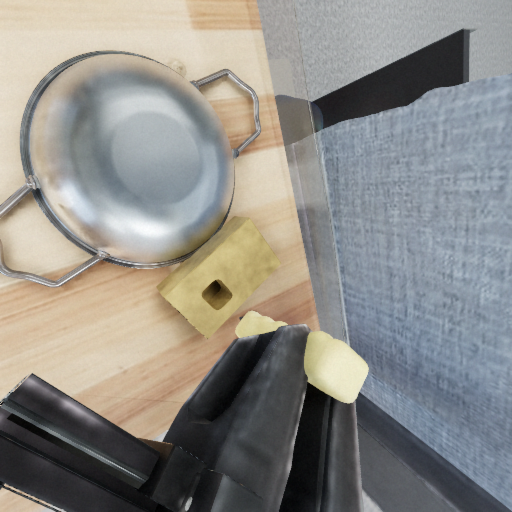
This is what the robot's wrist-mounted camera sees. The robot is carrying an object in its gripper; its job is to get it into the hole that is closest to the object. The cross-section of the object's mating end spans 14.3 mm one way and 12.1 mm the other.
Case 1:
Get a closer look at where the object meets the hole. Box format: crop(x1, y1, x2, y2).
crop(140, 240, 360, 460)
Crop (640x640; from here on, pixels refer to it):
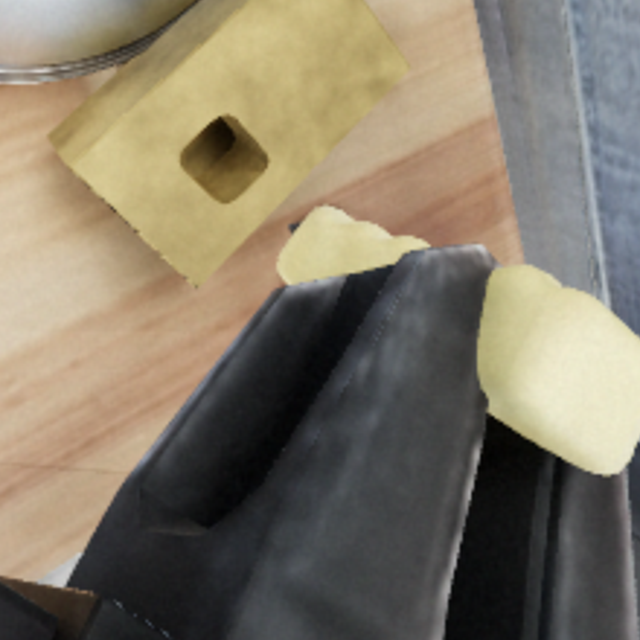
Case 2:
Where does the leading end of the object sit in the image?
[325, 258]
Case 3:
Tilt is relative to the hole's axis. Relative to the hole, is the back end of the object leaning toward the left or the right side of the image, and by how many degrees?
Toward the left side, 4 degrees
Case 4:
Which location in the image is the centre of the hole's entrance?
[225, 160]
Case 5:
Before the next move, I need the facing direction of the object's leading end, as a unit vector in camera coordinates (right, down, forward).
[-0.43, 0.05, 0.90]
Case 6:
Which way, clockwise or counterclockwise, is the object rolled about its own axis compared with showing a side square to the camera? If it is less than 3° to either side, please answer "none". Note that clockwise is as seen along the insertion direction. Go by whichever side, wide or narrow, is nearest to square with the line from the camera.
clockwise
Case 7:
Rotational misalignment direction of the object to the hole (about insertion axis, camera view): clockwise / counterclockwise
counterclockwise
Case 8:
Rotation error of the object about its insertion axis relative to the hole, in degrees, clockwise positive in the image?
-8
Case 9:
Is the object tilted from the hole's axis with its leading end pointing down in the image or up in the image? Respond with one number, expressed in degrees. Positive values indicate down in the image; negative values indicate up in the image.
13
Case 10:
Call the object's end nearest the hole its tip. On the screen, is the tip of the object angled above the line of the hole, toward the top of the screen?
No
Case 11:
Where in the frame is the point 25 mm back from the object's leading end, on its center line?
[417, 300]
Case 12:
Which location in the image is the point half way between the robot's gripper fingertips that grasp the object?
[455, 323]
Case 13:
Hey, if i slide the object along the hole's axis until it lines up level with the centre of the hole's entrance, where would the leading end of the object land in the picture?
[228, 179]
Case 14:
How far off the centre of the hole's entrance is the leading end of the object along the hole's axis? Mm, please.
36.1 mm
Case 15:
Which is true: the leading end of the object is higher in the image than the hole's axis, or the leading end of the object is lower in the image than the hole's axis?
lower
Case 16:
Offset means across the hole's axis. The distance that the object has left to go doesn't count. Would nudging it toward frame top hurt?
No
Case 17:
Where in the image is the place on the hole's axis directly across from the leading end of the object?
[321, 234]
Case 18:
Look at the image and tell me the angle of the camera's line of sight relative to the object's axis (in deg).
27
